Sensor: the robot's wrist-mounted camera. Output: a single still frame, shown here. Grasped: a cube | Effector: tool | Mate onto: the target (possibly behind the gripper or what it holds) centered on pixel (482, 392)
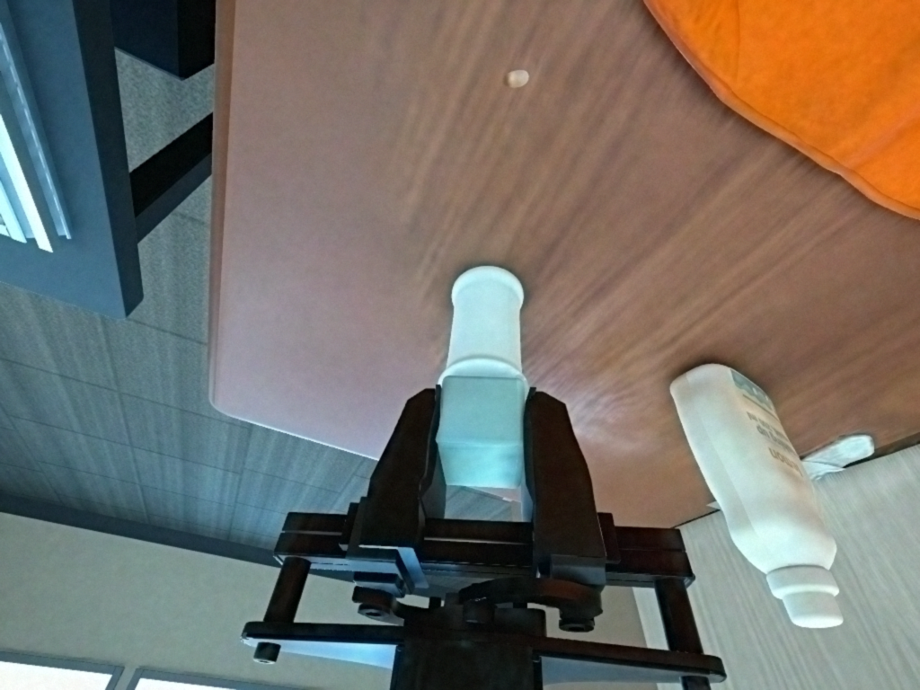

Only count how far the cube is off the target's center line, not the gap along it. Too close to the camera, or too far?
Too far.
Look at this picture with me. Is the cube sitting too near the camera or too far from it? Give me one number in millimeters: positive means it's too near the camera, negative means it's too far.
-1.9 mm
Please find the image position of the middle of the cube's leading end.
(482, 398)
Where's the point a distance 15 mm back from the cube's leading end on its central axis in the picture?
(481, 438)
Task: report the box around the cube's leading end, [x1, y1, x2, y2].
[442, 372, 524, 421]
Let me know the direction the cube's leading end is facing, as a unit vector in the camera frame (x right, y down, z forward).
[0.07, -0.72, 0.69]
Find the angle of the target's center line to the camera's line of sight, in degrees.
53
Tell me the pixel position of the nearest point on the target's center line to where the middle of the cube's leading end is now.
(482, 395)
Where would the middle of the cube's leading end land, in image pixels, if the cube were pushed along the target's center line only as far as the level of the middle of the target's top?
(483, 395)
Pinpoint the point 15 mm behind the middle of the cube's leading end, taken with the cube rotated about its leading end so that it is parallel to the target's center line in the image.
(481, 439)
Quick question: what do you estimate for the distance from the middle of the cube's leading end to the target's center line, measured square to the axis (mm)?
1.9
